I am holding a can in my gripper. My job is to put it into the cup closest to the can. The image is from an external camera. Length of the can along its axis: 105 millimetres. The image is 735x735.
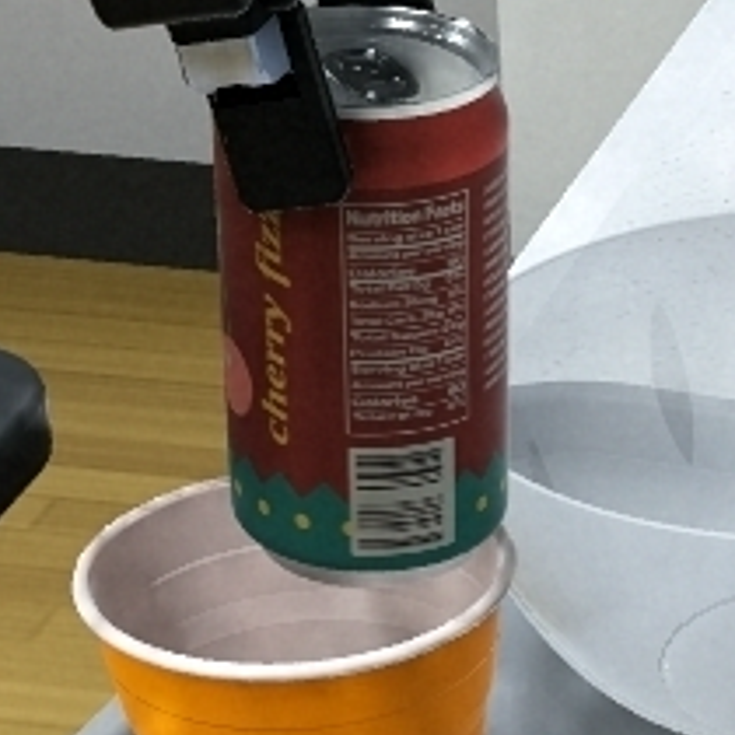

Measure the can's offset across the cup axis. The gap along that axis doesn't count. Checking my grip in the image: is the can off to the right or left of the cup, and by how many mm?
Right, 16.1 mm

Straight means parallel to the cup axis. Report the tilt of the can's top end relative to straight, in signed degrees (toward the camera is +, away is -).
+2°

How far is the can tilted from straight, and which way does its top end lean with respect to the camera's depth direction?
2 degrees, top end toward the camera

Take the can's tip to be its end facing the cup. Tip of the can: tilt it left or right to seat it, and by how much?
Right by 3°

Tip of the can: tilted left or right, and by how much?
Left by 3°
